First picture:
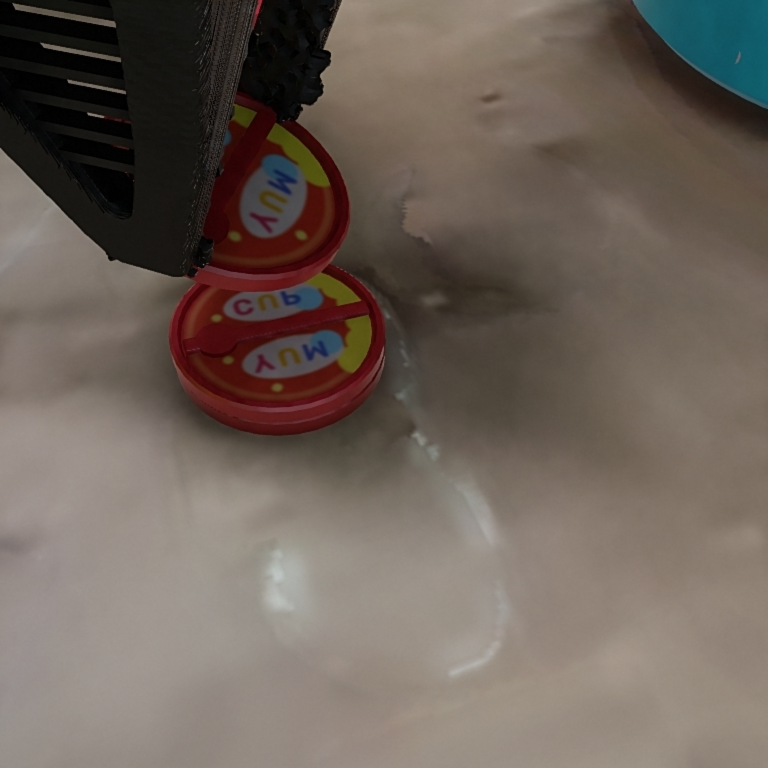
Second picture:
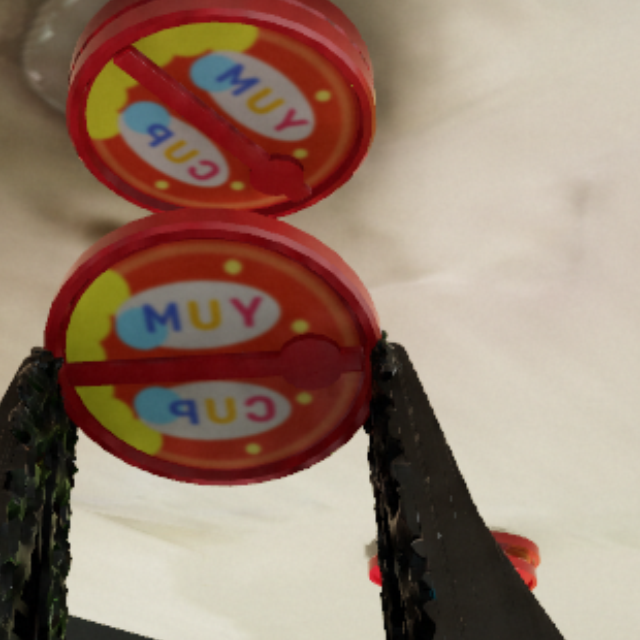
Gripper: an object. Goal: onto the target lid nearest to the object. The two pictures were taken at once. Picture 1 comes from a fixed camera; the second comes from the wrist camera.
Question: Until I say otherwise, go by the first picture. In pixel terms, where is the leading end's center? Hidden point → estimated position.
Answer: (226, 188)
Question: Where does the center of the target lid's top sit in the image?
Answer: (278, 324)
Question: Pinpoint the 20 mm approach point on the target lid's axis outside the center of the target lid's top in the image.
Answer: (274, 259)
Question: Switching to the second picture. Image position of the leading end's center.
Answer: (213, 351)
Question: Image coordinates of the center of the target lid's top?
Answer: (219, 134)
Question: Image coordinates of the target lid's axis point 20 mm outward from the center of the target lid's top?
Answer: (215, 233)
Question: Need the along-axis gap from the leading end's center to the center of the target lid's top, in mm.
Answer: 35 mm
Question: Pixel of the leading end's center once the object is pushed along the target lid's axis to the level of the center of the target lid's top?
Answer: (221, 172)
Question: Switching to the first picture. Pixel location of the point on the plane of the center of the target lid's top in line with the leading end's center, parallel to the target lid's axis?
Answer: (241, 312)
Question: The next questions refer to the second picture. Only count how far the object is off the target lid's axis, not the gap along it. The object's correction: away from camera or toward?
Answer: Toward the camera.
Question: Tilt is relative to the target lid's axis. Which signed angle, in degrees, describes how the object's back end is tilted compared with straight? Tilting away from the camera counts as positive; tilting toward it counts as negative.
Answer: -21°
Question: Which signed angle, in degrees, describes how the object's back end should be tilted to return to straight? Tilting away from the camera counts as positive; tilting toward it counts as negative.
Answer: +21°
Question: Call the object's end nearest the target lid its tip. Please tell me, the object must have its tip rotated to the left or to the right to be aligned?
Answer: To the left.
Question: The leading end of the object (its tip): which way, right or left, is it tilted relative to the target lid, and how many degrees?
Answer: Right, 2°
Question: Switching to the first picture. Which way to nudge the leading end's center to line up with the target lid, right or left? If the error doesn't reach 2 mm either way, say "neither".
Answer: right
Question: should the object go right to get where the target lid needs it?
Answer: yes
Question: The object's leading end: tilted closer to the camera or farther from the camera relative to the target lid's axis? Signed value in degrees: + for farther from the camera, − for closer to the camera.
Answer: +10
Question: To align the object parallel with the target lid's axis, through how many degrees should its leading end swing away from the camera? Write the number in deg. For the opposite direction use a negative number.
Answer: -10
